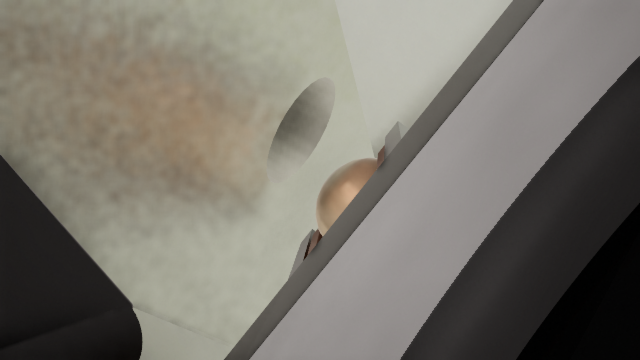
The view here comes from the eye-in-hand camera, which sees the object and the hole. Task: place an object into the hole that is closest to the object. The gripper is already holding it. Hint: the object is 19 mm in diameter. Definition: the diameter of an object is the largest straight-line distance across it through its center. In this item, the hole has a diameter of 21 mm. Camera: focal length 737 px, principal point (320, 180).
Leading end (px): (332, 176)
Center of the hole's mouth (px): (302, 131)
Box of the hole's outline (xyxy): [266, 77, 335, 183]
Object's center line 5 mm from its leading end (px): (351, 194)
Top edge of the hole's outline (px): (331, 79)
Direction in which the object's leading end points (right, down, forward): [-0.68, -0.66, 0.31]
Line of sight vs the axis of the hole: 69 deg
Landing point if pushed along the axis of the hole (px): (300, 157)

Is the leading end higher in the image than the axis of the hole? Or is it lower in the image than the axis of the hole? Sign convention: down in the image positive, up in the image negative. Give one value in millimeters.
4.3

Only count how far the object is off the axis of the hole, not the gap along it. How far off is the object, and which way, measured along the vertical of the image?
4.3 mm toward the bottom

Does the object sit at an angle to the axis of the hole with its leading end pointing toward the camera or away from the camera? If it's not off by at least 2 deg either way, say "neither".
neither

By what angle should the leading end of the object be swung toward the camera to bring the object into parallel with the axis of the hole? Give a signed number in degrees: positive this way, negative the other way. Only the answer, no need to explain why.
1

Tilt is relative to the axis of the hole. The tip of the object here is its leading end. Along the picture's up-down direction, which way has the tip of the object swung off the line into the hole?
Upward

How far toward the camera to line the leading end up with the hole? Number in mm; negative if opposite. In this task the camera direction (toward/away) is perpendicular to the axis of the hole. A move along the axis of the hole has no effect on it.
6.2

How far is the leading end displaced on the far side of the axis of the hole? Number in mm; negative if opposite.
6.2
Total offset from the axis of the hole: 7.6 mm
